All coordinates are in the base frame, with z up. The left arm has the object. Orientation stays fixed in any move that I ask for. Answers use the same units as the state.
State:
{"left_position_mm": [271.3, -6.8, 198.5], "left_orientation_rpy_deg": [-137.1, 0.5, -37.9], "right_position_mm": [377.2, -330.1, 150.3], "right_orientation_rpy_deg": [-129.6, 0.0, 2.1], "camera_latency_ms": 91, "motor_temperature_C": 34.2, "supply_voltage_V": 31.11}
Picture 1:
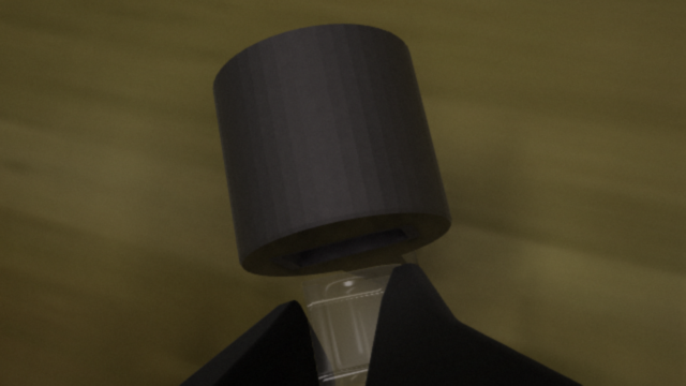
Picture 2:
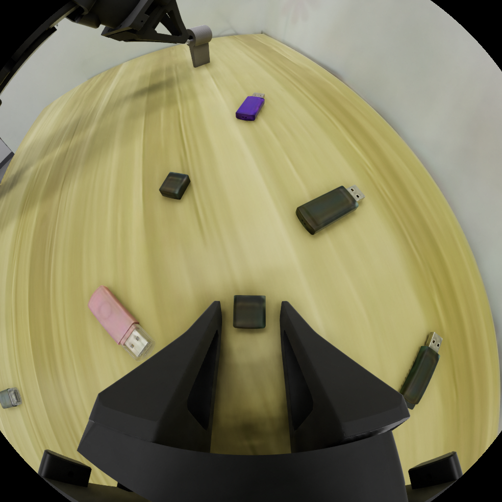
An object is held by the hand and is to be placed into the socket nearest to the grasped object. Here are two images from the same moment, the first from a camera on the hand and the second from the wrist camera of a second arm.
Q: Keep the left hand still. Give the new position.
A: [271.3, -6.8, 198.5]
